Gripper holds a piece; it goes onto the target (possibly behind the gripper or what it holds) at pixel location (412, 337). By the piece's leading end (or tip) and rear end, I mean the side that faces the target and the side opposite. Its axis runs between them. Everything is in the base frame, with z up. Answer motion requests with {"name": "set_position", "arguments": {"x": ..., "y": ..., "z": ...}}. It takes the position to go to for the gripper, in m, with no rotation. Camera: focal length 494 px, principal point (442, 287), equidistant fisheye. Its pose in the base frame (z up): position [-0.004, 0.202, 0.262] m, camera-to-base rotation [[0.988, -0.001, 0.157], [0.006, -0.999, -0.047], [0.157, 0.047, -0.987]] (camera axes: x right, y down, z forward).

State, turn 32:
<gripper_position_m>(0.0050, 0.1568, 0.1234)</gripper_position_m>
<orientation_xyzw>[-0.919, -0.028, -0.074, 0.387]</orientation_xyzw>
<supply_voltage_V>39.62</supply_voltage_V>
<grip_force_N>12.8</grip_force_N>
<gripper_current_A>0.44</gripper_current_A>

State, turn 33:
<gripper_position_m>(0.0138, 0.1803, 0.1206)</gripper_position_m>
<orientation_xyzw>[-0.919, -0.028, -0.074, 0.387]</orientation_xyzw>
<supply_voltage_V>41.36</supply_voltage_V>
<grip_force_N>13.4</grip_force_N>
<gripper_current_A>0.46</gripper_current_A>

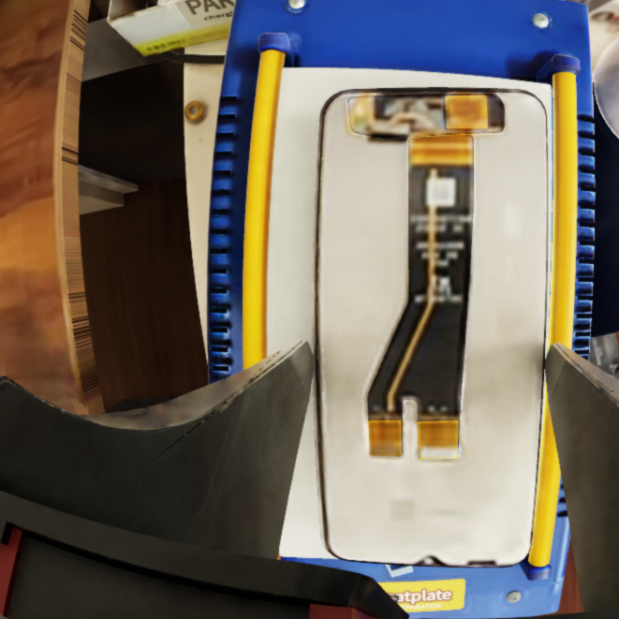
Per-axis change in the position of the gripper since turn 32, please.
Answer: (0.0088, 0.0235, -0.0028)

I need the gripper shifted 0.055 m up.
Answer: {"name": "set_position", "arguments": {"x": 0.0138, "y": 0.1803, "z": 0.1756}}

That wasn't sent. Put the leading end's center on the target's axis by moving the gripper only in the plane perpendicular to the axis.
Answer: {"name": "set_position", "arguments": {"x": 0.0123, "y": 0.1763, "z": 0.1206}}
